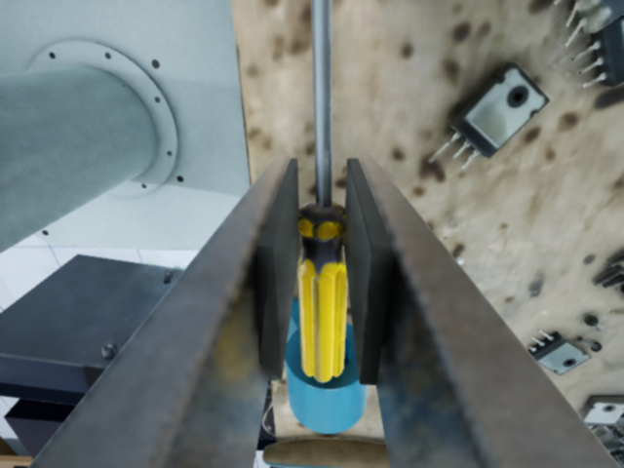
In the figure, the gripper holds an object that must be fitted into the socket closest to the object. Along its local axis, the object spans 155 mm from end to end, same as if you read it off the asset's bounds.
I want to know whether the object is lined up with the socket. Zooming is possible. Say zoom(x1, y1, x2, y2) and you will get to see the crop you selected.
zoom(190, 200, 430, 440)
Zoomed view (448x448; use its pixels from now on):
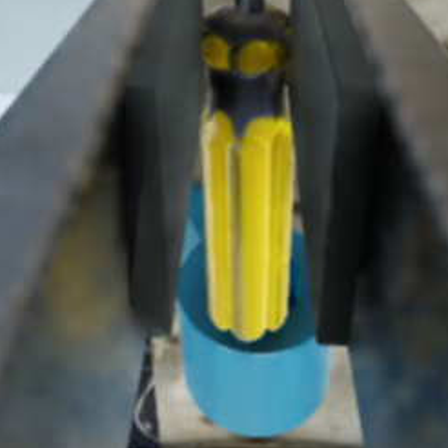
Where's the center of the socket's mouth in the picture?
(257, 280)
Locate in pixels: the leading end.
(247, 311)
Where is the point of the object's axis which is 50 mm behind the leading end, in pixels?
(246, 109)
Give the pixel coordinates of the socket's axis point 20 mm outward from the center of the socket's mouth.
(258, 216)
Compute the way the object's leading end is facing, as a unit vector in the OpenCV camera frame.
[0.02, 0.89, 0.46]
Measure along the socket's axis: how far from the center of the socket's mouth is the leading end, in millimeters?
3.6 mm
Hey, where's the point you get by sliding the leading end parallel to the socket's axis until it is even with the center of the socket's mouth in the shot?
(247, 322)
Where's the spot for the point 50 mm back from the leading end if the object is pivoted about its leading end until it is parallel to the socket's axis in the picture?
(248, 117)
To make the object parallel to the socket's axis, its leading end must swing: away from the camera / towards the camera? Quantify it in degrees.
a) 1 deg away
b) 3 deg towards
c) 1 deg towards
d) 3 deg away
d
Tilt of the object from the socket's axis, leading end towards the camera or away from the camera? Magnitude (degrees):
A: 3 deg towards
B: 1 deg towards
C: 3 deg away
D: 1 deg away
A
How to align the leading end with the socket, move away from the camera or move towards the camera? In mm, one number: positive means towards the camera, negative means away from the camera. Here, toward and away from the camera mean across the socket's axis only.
-11.0
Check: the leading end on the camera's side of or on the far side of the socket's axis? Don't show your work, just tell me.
camera's side
